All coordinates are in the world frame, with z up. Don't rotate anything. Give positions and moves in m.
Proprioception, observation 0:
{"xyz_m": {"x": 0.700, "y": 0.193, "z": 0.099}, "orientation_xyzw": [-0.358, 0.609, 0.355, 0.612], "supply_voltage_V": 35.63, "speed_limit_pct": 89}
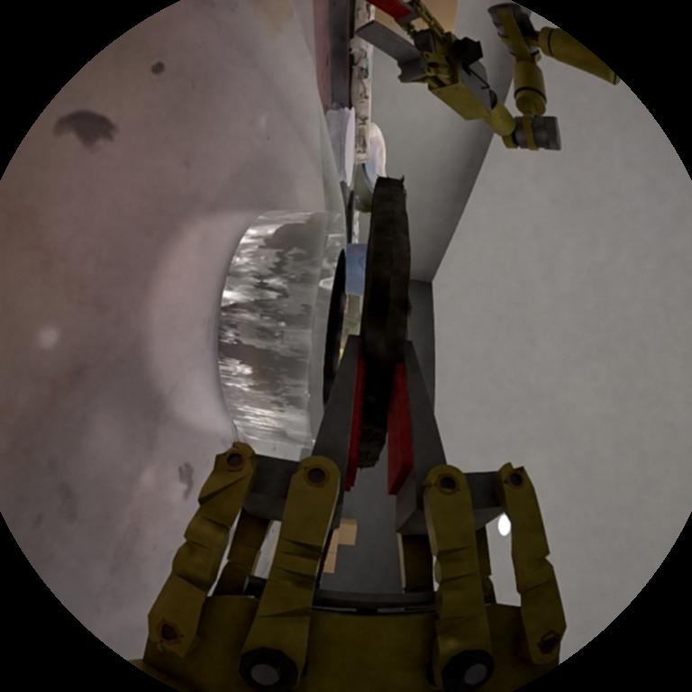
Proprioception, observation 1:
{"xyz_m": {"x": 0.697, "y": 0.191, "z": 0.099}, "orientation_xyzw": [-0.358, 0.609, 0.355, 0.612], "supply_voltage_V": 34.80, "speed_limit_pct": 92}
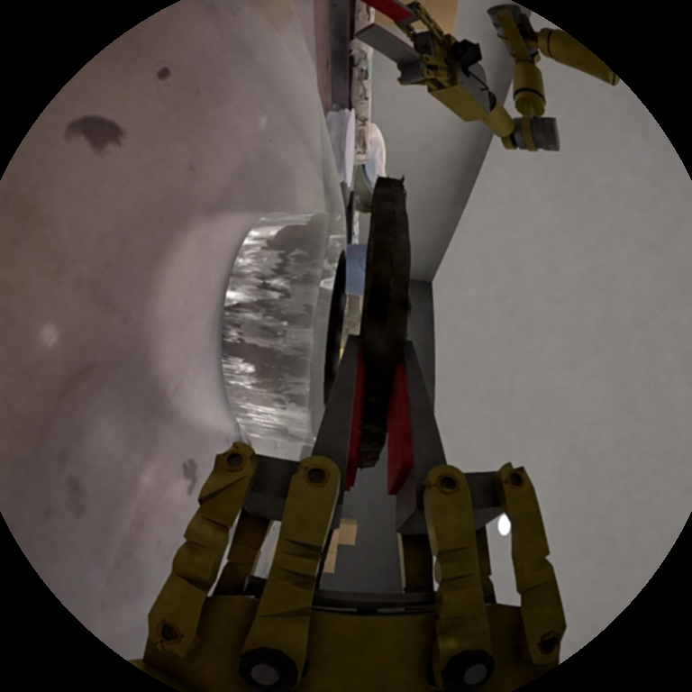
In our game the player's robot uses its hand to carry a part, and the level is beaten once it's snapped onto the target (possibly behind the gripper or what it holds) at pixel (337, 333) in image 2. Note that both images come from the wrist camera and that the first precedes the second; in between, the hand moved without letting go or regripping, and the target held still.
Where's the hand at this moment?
{"x": 0.697, "y": 0.191, "z": 0.099}

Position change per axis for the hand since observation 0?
{"x": -0.003, "y": -0.002, "z": 0.000}
